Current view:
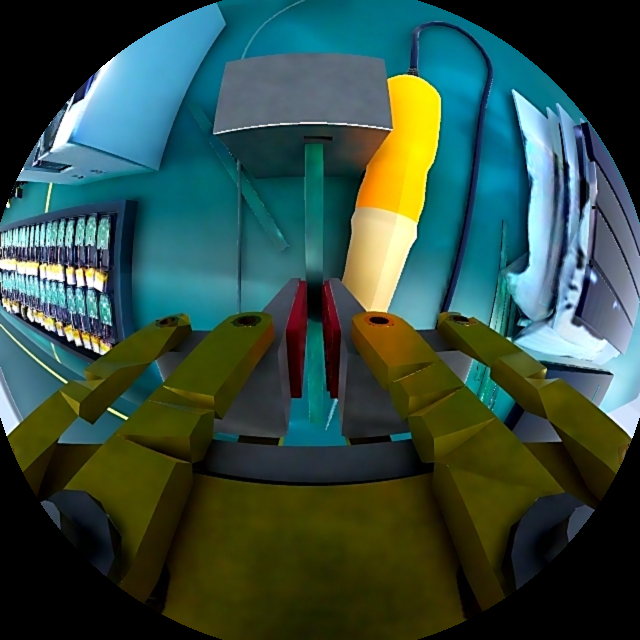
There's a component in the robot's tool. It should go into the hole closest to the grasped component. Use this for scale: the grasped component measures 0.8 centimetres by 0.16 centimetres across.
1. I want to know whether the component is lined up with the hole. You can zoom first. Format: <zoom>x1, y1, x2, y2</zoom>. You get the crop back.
<zoom>260, 120, 360, 220</zoom>
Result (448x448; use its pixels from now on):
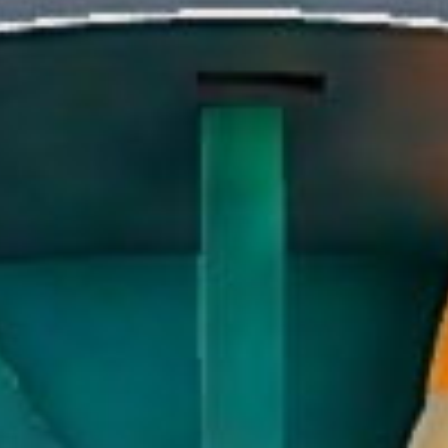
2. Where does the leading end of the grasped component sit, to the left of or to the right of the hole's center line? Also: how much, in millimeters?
1.8 mm left
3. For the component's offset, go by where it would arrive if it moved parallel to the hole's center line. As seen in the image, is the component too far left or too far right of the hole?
Too far left
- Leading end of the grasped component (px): (242,107)
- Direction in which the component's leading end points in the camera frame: [0.00, -0.93, -0.36]
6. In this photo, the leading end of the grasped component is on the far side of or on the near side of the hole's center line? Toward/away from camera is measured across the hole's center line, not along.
Far side
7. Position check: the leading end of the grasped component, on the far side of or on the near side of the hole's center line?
Far side
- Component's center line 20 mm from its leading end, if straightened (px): (240,282)
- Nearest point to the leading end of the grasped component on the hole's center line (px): (261,92)
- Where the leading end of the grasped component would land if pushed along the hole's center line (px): (242,102)
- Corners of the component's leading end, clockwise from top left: (201,105), (282,104), (282,110), (202,110)
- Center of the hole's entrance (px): (261,87)
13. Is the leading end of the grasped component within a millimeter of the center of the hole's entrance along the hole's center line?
Yes
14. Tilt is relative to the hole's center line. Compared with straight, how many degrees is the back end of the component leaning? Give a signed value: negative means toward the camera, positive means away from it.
+3°
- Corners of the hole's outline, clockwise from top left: (190,73), (332,74), (327,103), (193,102)
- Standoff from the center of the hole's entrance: 0.6 mm
